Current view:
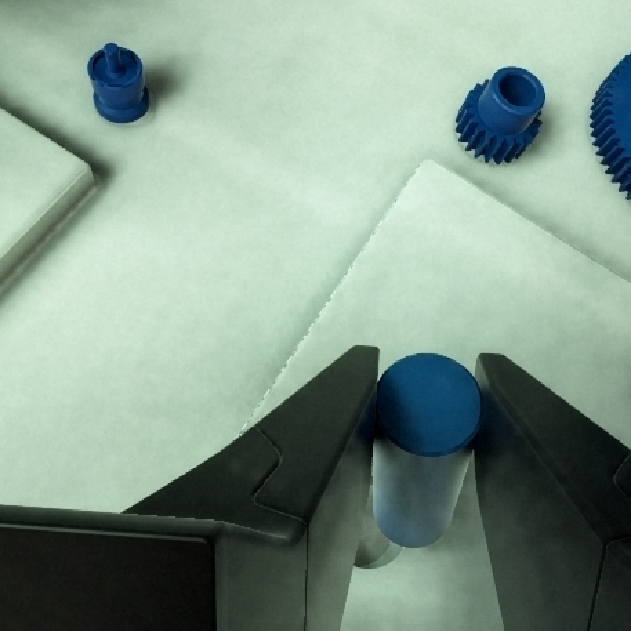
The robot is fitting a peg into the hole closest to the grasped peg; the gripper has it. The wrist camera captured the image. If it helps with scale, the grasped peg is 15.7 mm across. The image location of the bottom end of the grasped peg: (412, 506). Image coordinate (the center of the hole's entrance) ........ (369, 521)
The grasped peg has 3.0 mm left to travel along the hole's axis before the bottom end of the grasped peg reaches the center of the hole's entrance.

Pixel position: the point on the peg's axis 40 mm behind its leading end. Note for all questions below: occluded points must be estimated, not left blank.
(425, 426)

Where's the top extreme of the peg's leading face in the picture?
(411, 466)

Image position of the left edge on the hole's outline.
(327, 520)

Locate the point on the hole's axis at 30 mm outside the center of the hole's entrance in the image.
(406, 514)

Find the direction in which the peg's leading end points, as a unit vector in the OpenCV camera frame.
[-0.01, 0.62, 0.79]

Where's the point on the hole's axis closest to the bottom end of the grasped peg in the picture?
(372, 520)

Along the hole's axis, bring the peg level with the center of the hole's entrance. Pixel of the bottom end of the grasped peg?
(408, 507)

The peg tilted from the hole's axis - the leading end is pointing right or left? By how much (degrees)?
Right, 11 degrees

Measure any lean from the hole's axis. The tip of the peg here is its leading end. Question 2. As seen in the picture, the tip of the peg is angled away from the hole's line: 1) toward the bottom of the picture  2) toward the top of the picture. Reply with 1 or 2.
1

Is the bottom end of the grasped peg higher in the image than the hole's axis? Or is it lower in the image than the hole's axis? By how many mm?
Higher, 2.6 mm

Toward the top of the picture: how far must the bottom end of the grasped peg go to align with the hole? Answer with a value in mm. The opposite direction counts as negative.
-2.6
